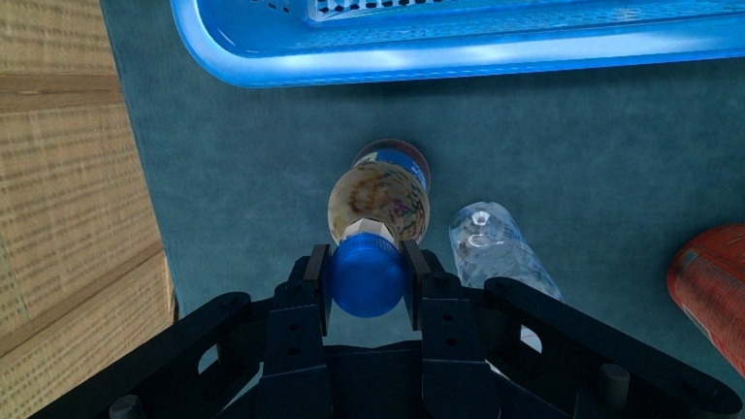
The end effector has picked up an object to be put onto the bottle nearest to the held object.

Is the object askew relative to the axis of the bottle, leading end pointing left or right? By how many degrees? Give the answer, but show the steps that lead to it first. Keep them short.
Leading end at (366, 266)
10 mm back along its center line: (367, 276)
If it were straight, that would be at (362, 278)
The difference has a component of 3.7 px right
At about 2.48 px/mm, that's 3.7 / 2.48 = 1.5 mm
Its back end leans asin(1.5 / 10) = 9° that way, so its leading end points left
Answer: left, 9 degrees

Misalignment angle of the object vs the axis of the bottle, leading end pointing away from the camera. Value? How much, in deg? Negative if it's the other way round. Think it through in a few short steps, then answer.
Leading end at (366, 266)
10 mm back along its center line: (367, 276)
If it were straight, that would be at (362, 278)
The difference has a component of 3.1 px towards the camera
At about 2.16 px/mm, that's 3.1 / 2.16 = 1.4 mm
Its back end leans asin(1.4 / 10) = 8° that way, so its leading end points away from the camera
Answer: 8

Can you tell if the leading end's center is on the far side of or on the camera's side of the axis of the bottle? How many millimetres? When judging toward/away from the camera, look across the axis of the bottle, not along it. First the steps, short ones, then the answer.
Leading end at (366, 266), bottle at (363, 256)
Gap along the axis ≈ 6.1 mm
Pushed straight on, it lands at (368, 260)
Its miss has a component of 2.2 px away from the camera
Scale that way ≈ 1.99 px/mm
Offset = 2.2 / 1.99 = 1.1 mm
Answer: far side, 1.1 mm

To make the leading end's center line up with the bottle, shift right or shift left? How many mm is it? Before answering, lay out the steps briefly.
Leading end at (366, 266), bottle at (363, 256)
Gap along the axis ≈ 6.1 mm
Pushed straight on, it lands at (368, 260)
Its miss has a component of 5.8 px right
Scale that way ≈ 2.25 px/mm
Offset = 5.8 / 2.25 = 2.6 mm
Answer: left, 2.6 mm

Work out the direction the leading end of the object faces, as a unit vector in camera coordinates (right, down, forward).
[-0.06, -0.24, 0.97]

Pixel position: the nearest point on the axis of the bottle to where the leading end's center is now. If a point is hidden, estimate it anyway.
(361, 262)

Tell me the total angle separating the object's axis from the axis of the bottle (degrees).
12 degrees
